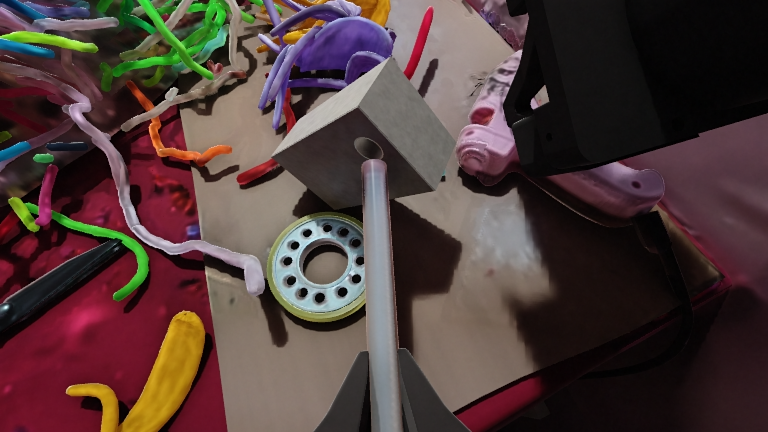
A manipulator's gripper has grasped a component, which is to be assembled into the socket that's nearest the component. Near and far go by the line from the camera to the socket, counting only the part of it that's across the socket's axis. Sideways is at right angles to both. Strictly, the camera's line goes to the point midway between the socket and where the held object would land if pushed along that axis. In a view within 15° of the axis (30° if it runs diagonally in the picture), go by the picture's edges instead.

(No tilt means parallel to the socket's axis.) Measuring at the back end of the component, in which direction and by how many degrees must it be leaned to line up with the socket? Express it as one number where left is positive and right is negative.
+27°

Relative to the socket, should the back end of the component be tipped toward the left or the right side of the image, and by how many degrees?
Toward the left side, 27 degrees

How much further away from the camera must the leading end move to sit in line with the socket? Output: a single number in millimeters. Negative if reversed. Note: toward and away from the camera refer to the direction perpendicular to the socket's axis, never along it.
-1

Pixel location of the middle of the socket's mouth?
[368, 149]

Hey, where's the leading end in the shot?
[374, 166]

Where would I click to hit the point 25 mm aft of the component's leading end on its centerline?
[376, 224]

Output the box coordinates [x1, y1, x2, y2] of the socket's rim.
[355, 138, 382, 159]

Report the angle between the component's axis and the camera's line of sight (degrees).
58°

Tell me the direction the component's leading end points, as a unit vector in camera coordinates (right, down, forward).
[-0.05, -0.92, 0.39]

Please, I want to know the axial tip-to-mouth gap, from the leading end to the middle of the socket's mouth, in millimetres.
5 mm

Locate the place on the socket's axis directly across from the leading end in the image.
[363, 158]

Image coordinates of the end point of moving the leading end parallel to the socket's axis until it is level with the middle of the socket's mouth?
[379, 156]
